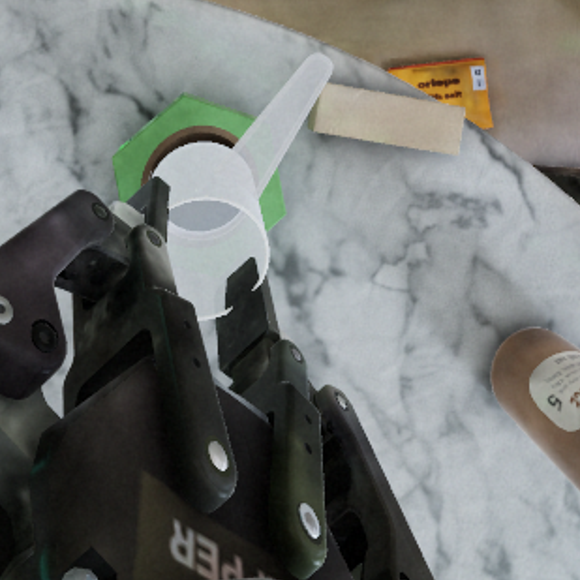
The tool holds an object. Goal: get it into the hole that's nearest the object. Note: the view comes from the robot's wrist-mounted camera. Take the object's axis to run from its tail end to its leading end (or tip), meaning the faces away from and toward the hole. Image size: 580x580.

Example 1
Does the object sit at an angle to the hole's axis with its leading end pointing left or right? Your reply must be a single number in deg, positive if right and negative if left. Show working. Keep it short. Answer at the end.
Leading end at [202, 189]
30 mm back along its center line: [202, 229]
If it were straight, that would be at [204, 207]
The difference has a component of 1.5 px left
At about 2.7 px/mm, that's 1.5 / 2.7 = 0.6 mm
Its tail end leans asin(0.6 / 30) = 1° that way, so its leading end points right
=> 1

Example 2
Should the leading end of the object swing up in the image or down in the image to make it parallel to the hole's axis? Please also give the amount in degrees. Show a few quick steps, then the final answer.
Leading end at [202, 189]
30 mm back along its center line: [202, 229]
If it were straight, that would be at [204, 207]
The difference has a component of 22.7 px down in the image
At about 2.74 px/mm, that's 22.7 / 2.74 = 8.3 mm
Its tail end leans asin(8.3 / 30) = 16° that way, so its leading end points up in the image
=> 16° down

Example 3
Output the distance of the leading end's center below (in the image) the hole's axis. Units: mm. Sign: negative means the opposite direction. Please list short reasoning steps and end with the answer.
Leading end at [202, 189], hole at [200, 186]
Gap along the axis ≈ 7.6 mm
Pushed straight in, it lands at [201, 185]
Its miss has a component of 0.8 px up in the image
Scale that way ≈ 2.3 px/mm
Offset = 0.8 / 2.3 = 0.3 mm
=> -0.3

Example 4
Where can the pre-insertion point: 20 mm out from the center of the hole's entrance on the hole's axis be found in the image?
[201, 197]

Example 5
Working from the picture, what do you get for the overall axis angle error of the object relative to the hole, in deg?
16
